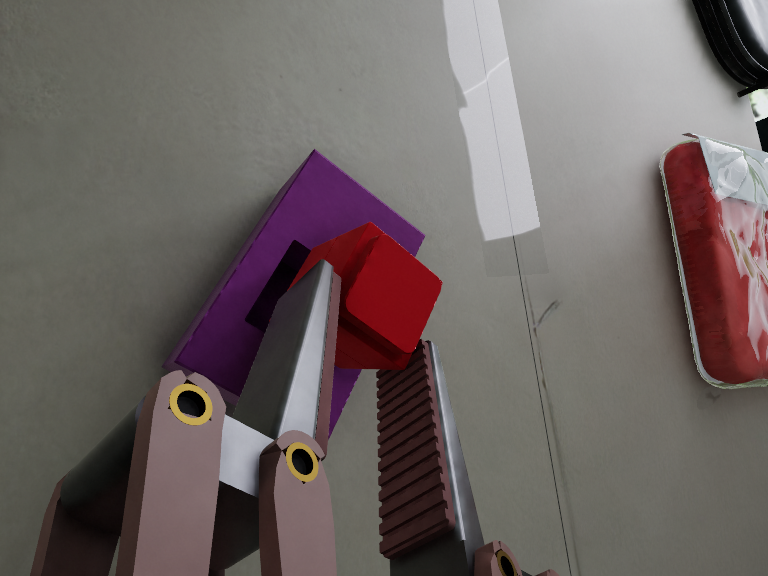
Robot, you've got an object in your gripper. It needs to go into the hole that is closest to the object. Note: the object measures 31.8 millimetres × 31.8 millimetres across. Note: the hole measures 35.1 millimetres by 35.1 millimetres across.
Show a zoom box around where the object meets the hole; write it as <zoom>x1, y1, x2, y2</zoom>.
<zoom>220, 180, 470, 430</zoom>
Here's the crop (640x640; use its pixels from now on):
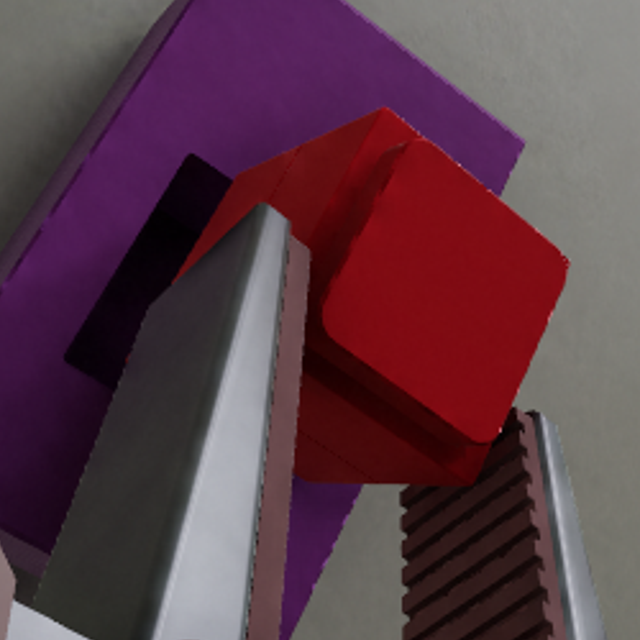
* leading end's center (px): x=274, y=327
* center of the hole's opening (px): x=233, y=318
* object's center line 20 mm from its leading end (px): x=347, y=312
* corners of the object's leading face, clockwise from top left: x=238, y=171, x=404, y=297, x=310, y=484, x=123, y=363
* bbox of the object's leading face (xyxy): [123, 171, 404, 484]
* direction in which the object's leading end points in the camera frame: [-0.56, 0.13, 0.82]
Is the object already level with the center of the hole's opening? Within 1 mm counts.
no
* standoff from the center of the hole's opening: 4.8 mm
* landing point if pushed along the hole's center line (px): x=261, y=332
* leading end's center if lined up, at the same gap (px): x=245, y=313
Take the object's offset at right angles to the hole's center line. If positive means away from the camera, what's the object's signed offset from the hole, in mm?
+3.2 mm
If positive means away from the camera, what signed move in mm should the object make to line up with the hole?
-3.2 mm
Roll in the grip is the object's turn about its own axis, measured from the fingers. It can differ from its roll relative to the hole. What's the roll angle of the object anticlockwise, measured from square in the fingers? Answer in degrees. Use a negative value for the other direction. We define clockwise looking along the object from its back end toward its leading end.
0
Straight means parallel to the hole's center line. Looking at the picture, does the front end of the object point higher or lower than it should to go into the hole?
higher
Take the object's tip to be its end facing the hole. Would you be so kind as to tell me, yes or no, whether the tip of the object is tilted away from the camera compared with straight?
No
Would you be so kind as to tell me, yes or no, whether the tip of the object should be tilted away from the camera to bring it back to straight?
Yes
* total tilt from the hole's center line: 5 degrees
